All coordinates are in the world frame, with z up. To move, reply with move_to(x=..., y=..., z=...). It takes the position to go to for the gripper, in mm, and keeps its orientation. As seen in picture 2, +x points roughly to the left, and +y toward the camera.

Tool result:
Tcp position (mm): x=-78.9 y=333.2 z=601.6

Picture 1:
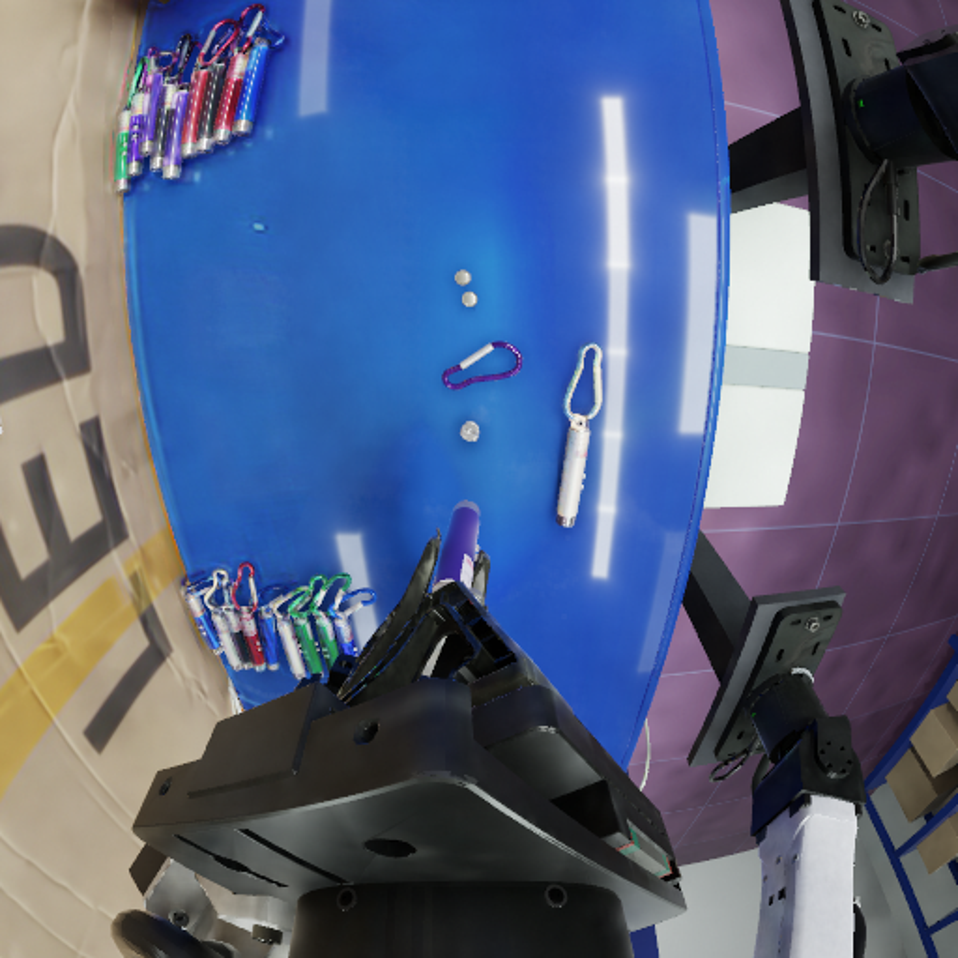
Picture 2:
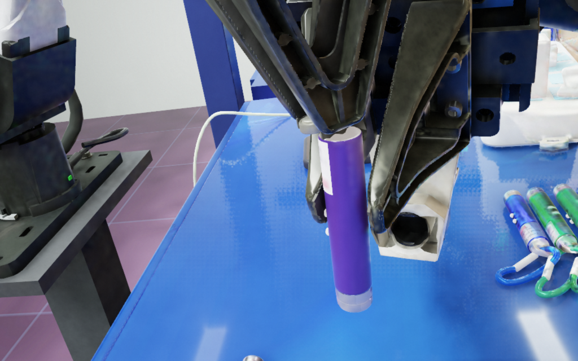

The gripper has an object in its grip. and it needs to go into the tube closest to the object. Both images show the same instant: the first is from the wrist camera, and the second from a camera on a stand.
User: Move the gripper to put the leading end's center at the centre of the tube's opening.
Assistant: move_to(x=-85.8, y=333.6, z=599.2)
